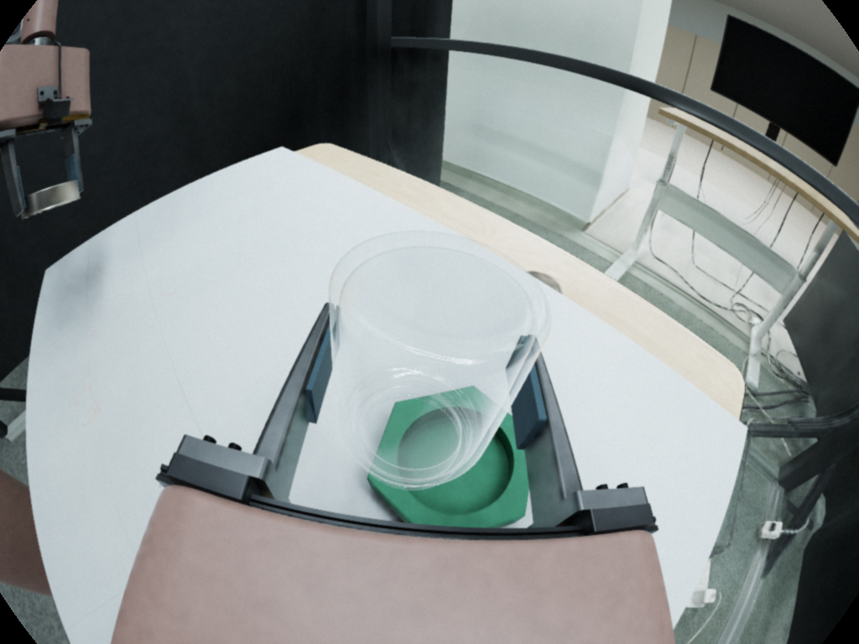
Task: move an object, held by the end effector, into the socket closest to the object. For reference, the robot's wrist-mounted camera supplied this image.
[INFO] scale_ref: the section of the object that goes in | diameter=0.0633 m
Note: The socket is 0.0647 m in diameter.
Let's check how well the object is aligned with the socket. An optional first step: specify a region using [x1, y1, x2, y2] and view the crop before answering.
[170, 220, 590, 640]
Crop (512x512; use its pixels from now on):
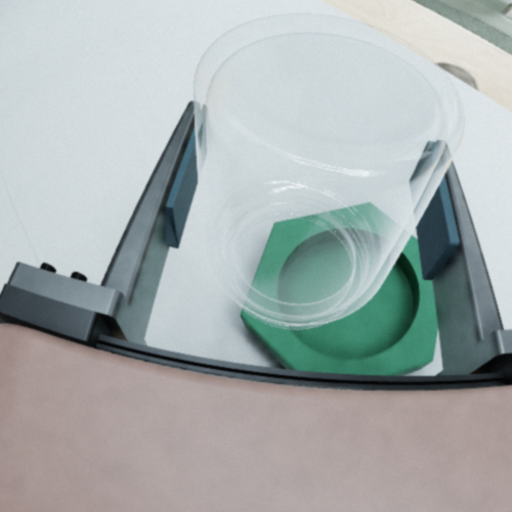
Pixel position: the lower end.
(291, 267)
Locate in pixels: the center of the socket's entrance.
(349, 289)
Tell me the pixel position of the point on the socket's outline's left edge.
(277, 280)
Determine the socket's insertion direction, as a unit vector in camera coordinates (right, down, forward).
[-0.04, 0.68, 0.73]
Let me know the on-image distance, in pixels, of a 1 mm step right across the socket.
2.2
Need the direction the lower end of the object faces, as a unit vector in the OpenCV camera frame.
[-0.16, 0.75, 0.64]
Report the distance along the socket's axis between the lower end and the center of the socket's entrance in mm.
7.6 mm
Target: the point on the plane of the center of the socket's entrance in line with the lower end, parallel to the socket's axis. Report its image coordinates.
(292, 273)
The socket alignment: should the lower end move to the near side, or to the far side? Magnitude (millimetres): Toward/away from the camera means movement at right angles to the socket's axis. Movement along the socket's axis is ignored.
near side, 4.6 mm
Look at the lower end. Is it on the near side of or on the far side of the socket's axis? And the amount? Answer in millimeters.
far side, 4.6 mm
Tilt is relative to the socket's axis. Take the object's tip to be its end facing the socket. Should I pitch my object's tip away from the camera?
Yes.
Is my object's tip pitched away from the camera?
No.
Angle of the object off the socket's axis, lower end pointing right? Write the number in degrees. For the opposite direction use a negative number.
-6
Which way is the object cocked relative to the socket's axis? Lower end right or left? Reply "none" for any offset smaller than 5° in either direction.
left
